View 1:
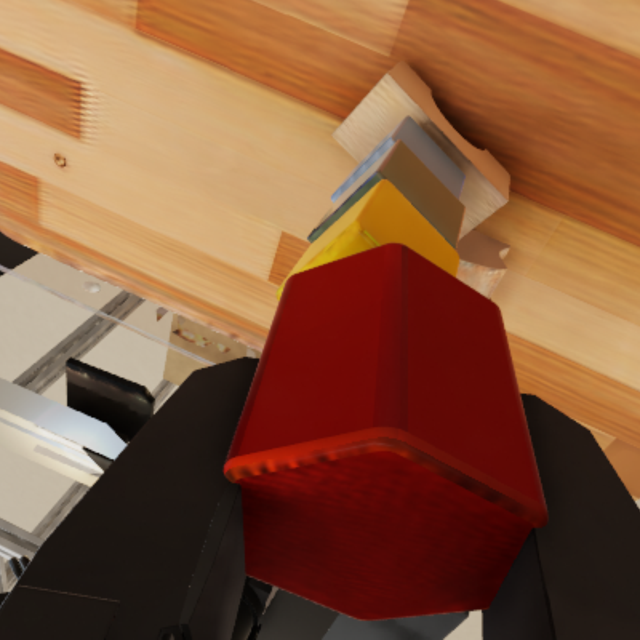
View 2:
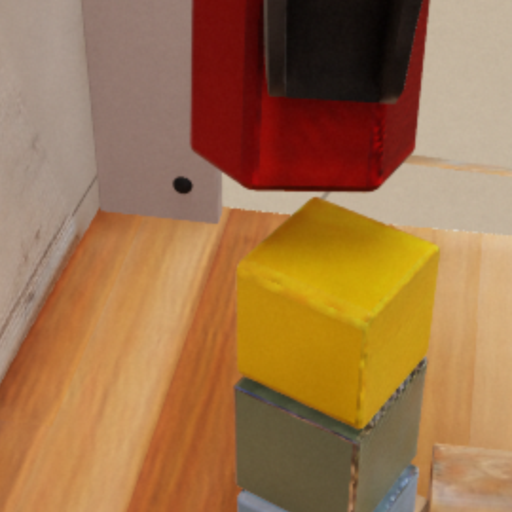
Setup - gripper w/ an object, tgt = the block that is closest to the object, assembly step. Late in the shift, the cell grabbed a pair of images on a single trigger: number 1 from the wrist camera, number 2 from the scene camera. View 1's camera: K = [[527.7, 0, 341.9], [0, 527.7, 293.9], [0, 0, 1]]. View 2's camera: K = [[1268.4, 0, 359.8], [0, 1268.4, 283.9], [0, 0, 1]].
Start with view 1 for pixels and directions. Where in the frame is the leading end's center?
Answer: (384, 336)
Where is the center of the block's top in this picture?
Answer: (356, 307)
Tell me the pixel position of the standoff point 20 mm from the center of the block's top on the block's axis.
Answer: (329, 363)
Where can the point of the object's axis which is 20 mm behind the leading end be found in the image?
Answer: (379, 419)
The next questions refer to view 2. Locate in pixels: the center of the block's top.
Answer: (340, 251)
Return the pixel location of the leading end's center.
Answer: (303, 153)
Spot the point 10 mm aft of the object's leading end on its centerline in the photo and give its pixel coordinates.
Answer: (306, 102)
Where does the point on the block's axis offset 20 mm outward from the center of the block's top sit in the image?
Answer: (345, 163)
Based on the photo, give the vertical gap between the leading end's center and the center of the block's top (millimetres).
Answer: 16.5
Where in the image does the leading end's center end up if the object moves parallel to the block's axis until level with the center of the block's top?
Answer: (301, 224)
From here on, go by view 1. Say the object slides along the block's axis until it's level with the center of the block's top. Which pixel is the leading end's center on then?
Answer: (401, 291)
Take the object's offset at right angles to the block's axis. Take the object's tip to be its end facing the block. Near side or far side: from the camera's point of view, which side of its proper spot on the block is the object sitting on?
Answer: Near side
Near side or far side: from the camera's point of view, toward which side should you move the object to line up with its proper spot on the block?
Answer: Far side
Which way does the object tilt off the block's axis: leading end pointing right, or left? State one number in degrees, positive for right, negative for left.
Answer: -11
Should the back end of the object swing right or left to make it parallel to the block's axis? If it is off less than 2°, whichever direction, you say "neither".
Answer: left
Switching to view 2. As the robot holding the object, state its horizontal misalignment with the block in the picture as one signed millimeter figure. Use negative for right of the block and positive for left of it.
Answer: +7.7 mm
